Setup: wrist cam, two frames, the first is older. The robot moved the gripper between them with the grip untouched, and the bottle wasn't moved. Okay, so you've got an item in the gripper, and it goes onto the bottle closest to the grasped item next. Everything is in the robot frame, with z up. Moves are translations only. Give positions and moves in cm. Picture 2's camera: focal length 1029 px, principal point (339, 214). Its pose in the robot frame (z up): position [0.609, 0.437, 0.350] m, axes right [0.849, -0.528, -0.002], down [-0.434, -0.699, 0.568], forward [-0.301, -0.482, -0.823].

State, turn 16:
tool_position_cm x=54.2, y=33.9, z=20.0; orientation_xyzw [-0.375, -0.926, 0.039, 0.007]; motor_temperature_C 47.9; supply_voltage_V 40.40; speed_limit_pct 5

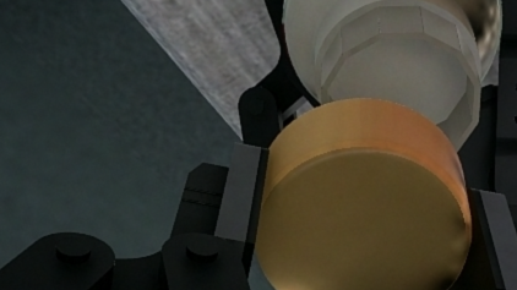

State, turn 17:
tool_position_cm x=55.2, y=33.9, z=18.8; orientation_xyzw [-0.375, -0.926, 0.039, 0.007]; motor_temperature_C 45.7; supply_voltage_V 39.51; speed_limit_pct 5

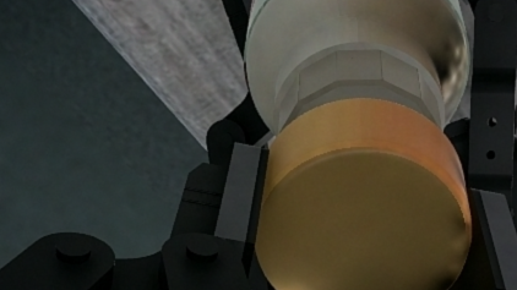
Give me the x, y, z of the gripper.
x=55.2, y=33.9, z=18.8
